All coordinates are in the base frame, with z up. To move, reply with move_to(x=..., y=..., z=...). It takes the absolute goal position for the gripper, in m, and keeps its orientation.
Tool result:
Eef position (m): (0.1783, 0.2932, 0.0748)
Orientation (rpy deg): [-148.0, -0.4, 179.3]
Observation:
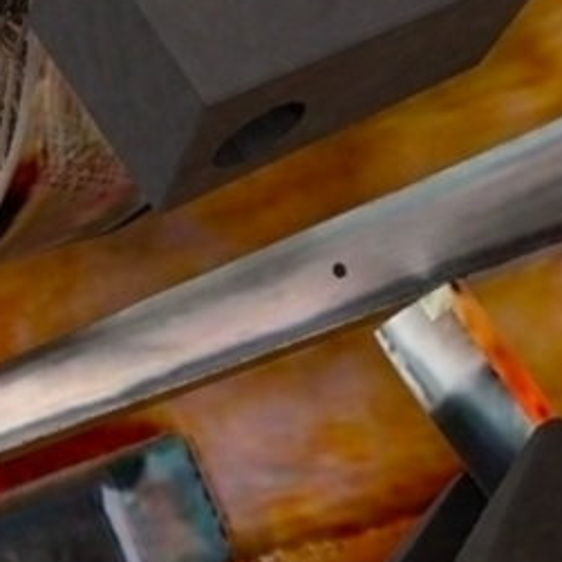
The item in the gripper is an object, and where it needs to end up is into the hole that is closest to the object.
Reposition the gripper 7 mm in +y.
move_to(x=0.1783, y=0.3002, z=0.0748)
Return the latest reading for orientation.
[-148.0, -0.4, 179.3]
